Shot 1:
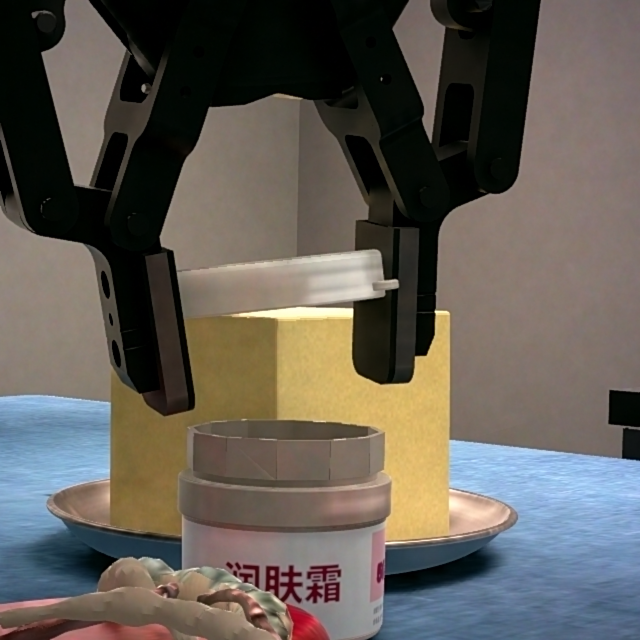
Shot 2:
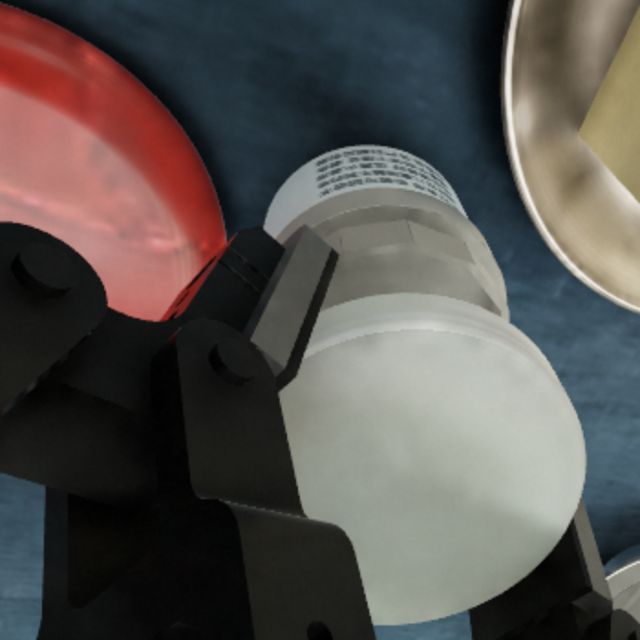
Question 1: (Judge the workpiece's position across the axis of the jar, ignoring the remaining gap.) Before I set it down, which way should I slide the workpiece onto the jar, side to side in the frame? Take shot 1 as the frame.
Right
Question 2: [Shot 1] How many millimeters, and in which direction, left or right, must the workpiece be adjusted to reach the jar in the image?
3.2 mm, right
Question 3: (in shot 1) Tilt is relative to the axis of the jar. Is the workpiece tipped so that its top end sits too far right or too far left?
left
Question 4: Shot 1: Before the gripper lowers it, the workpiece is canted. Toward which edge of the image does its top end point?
Left
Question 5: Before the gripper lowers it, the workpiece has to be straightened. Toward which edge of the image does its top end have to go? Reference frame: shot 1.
Right
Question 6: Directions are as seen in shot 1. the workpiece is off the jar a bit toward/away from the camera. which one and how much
toward, 1.1 mm
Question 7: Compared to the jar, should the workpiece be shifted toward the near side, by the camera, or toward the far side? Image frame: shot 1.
Toward the far side, 1.1 mm.
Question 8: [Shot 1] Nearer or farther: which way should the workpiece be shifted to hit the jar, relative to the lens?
Farther
